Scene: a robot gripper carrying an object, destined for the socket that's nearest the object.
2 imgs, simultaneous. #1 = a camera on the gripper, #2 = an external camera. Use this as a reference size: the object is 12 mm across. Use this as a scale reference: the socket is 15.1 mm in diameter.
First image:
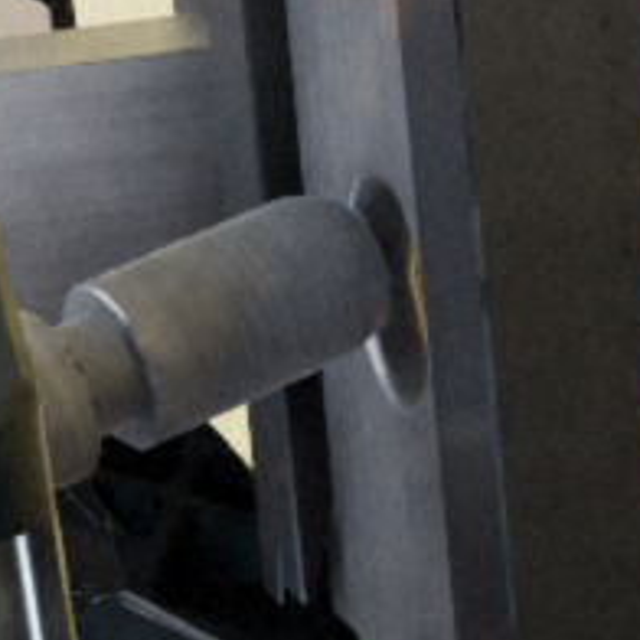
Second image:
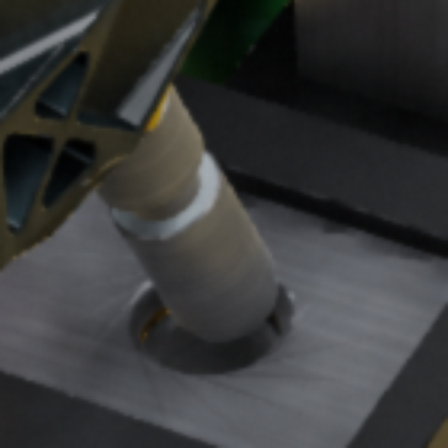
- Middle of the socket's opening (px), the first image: (386, 291)
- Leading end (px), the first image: (348, 261)
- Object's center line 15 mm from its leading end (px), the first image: (172, 339)
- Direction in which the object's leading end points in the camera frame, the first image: [0.86, -0.33, 0.39]
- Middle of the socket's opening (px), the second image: (209, 316)
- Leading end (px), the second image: (231, 302)
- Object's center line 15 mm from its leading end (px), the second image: (181, 219)
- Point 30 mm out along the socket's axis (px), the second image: (194, 100)
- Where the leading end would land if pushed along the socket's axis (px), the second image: (232, 318)
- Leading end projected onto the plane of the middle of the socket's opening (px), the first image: (379, 257)
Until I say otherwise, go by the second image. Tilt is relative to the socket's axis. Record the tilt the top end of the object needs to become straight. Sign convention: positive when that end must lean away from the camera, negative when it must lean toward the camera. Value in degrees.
9°
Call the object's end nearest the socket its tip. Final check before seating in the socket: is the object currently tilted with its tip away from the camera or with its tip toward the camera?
It is tilted with its tip 9° away from the camera.
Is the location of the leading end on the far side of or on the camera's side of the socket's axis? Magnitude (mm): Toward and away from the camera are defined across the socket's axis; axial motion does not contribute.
0.5 mm to the camera's side
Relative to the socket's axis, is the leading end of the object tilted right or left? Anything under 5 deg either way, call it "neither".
Right
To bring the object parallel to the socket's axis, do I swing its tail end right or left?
Right
